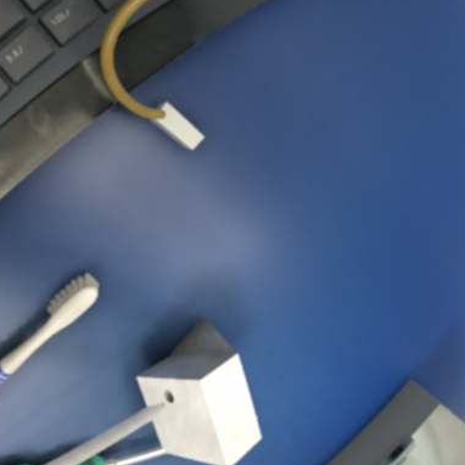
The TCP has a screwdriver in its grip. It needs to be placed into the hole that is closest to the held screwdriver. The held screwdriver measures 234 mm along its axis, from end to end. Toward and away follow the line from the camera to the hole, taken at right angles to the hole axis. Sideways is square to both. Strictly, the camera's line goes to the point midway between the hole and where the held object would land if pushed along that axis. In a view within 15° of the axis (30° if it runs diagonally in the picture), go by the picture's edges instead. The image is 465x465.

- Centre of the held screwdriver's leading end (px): x=164, y=404
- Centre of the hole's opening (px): x=169, y=396
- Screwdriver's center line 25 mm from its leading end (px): x=125, y=427
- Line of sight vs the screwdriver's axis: 51 degrees
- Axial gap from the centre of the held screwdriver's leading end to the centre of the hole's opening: 8 mm
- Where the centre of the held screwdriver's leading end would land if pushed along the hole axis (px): x=175, y=396

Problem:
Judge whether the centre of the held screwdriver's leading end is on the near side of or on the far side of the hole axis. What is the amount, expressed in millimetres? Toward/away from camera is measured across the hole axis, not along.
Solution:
5 mm to the near side

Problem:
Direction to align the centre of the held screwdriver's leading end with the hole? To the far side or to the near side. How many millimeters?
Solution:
5 mm to the far side

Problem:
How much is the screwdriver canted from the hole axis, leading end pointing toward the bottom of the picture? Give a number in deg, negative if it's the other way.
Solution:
1

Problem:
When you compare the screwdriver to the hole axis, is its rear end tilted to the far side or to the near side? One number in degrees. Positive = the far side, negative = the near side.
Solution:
-7

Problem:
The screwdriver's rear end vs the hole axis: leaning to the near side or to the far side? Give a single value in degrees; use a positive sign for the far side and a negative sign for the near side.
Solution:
-7
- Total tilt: 7 degrees
